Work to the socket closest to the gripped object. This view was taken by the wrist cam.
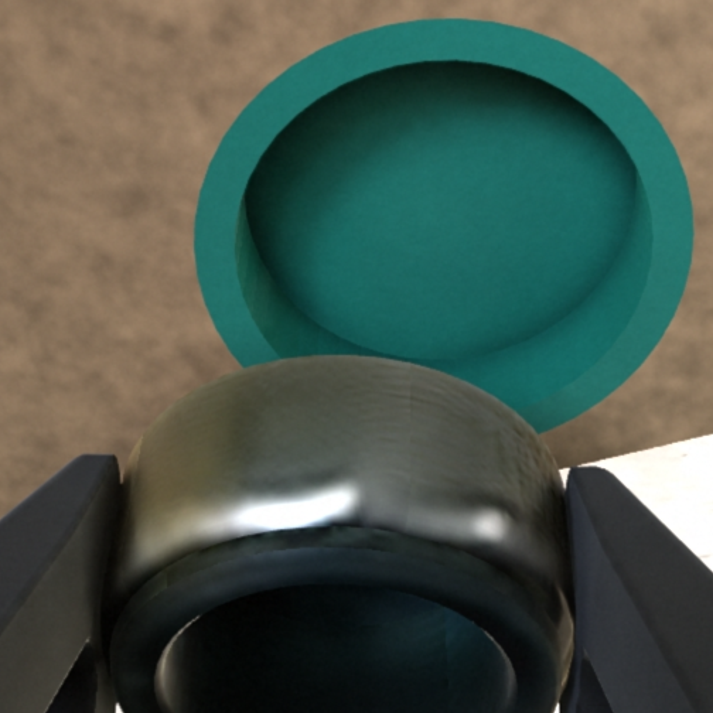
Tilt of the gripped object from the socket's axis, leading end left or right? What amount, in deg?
1° right
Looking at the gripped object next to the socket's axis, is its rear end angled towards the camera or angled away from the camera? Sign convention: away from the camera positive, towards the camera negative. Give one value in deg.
9
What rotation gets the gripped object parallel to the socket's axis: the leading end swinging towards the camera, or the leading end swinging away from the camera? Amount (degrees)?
9° away
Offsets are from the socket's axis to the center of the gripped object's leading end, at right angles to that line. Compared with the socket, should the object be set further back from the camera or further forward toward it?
Further forward
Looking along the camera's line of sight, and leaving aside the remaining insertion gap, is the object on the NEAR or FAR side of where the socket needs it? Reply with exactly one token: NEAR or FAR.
FAR
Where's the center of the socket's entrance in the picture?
[443, 255]
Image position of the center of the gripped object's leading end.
[344, 505]
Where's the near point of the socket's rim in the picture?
[445, 59]
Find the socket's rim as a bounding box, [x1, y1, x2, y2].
[235, 60, 653, 422]
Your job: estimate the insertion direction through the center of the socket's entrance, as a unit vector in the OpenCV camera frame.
[-0.01, -0.56, 0.83]
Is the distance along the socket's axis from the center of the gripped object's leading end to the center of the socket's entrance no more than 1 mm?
no
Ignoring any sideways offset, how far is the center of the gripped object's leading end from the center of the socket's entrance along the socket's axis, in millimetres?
22.4 mm
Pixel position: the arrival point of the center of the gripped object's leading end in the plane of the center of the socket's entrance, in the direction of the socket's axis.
[349, 349]
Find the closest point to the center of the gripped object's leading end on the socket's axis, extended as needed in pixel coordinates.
[452, 403]
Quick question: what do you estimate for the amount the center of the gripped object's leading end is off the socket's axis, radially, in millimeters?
13.2
